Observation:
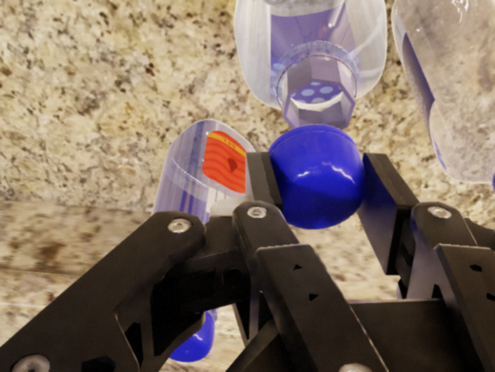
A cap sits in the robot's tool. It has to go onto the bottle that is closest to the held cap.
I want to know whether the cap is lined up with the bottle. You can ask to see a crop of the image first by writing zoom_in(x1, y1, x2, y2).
zoom_in(210, 50, 400, 240)
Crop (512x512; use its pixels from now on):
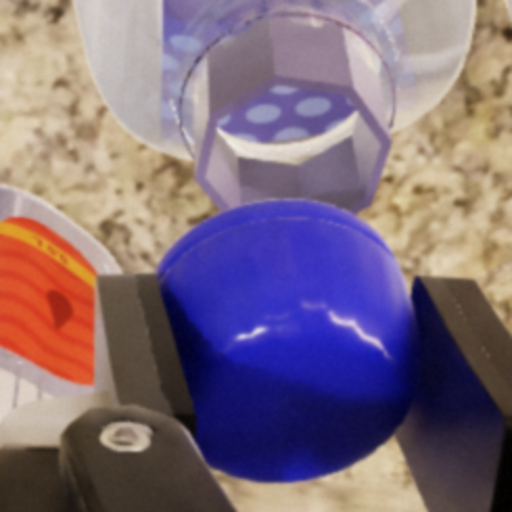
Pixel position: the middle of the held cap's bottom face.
(270, 291)
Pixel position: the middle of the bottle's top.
(292, 161)
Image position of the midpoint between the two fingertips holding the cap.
(274, 355)
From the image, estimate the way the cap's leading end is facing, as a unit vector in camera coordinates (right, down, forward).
[-0.04, -0.71, 0.70]
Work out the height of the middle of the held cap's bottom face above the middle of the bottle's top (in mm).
24
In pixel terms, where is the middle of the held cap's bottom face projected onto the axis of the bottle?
(304, 272)
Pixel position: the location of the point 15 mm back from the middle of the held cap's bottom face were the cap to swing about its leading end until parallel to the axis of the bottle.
(277, 372)
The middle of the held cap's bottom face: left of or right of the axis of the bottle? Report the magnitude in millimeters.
4 mm left
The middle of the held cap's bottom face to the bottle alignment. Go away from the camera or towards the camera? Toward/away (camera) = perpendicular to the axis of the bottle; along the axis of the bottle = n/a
towards
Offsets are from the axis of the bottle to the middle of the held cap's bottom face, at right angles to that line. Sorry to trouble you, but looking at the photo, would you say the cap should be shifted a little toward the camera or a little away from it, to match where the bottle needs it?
toward
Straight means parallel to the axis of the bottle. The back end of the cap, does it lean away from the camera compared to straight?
Yes
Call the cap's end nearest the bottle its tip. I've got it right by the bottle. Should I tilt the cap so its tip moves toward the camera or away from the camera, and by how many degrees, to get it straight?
Tip away from the camera, 5°
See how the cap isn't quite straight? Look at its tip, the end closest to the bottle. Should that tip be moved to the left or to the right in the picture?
Right
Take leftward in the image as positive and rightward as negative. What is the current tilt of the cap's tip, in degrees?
4°
